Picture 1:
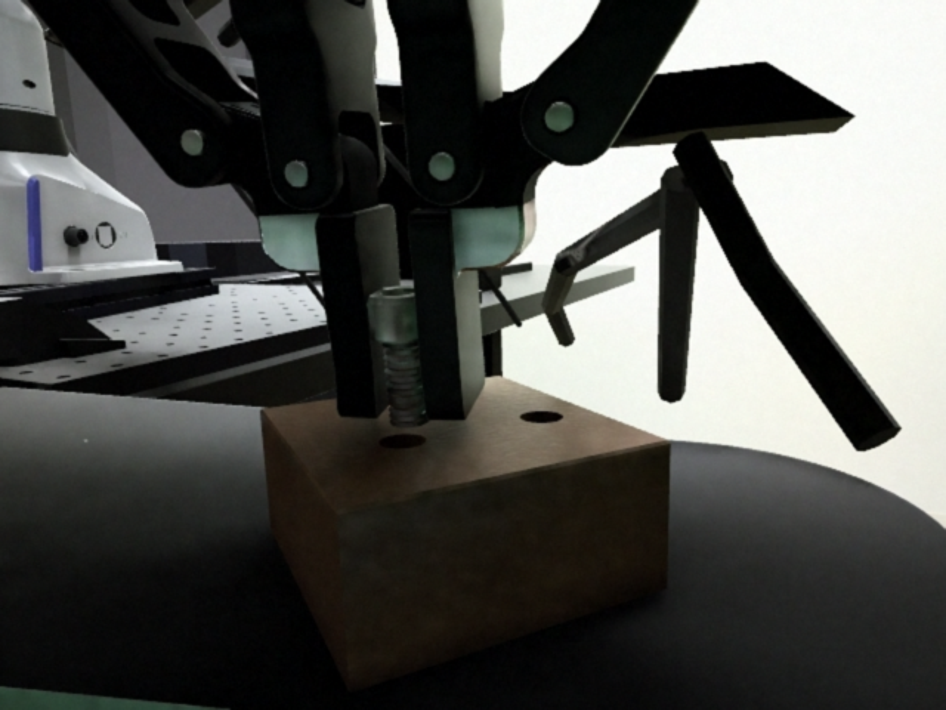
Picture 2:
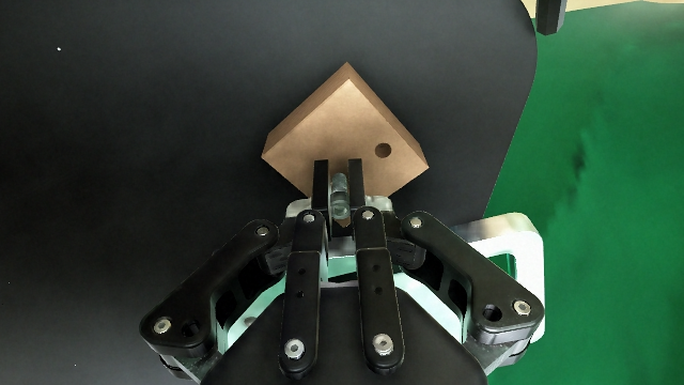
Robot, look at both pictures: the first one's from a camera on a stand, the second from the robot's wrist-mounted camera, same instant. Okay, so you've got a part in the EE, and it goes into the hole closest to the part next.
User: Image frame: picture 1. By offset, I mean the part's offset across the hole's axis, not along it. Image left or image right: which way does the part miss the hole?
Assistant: Image right

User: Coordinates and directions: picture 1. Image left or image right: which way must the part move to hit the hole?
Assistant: Image left

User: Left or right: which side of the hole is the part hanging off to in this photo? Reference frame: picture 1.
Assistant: right

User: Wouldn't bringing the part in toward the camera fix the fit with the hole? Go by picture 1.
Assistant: Yes

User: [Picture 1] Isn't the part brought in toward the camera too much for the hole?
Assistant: No

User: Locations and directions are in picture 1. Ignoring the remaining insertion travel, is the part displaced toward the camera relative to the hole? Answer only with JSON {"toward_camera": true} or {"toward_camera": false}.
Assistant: {"toward_camera": false}

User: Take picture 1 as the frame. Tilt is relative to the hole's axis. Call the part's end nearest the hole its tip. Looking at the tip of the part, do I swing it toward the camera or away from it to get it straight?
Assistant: Toward

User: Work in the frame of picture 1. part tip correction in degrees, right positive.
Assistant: -2
